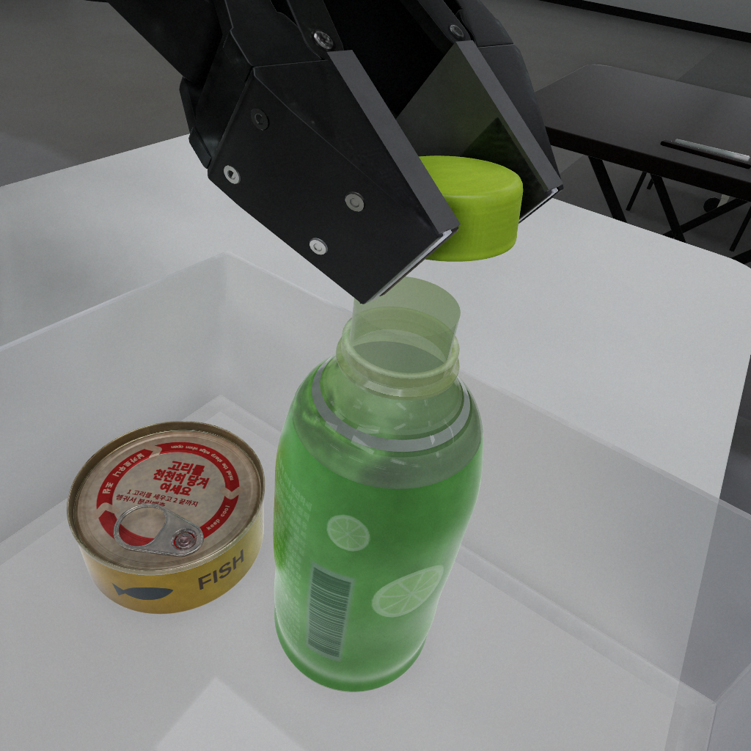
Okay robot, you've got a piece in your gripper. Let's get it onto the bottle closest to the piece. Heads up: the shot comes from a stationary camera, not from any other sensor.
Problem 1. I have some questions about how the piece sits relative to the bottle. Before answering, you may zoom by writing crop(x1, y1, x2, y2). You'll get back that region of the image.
crop(290, 110, 600, 420)
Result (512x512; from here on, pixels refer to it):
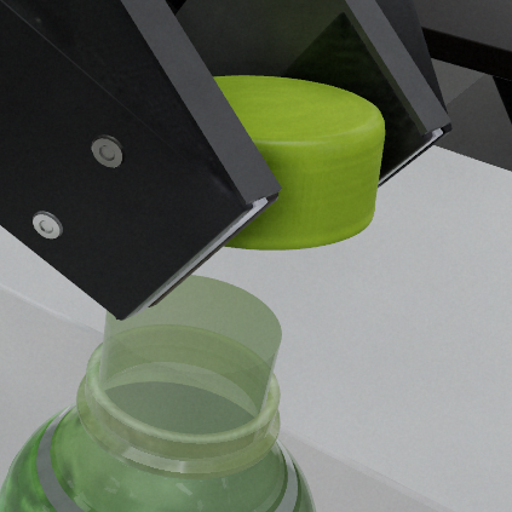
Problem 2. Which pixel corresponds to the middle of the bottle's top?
(194, 320)
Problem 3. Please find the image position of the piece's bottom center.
(254, 202)
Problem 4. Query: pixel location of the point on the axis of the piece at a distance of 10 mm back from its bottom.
(261, 123)
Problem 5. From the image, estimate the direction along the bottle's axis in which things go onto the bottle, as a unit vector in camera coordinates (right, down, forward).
[-0.12, 0.76, 0.64]
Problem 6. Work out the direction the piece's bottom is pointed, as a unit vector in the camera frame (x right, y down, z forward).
[-0.02, 0.82, 0.57]
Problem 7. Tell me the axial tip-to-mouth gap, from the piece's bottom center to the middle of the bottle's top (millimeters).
21.3 mm
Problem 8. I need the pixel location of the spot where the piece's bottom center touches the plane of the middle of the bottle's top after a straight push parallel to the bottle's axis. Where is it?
(225, 339)
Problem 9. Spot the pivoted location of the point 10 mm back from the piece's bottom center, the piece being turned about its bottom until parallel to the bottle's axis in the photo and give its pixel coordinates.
(270, 126)
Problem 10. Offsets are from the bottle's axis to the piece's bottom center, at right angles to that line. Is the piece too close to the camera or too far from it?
Too close
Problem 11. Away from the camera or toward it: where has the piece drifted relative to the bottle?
Toward it
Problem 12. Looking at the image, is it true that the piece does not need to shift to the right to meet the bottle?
Yes
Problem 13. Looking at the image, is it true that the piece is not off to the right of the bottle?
No
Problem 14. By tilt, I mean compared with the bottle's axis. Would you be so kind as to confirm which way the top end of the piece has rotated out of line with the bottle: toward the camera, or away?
Away
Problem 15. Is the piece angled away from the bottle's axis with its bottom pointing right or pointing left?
right
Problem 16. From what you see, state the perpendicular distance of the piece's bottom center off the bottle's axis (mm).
6.0 mm
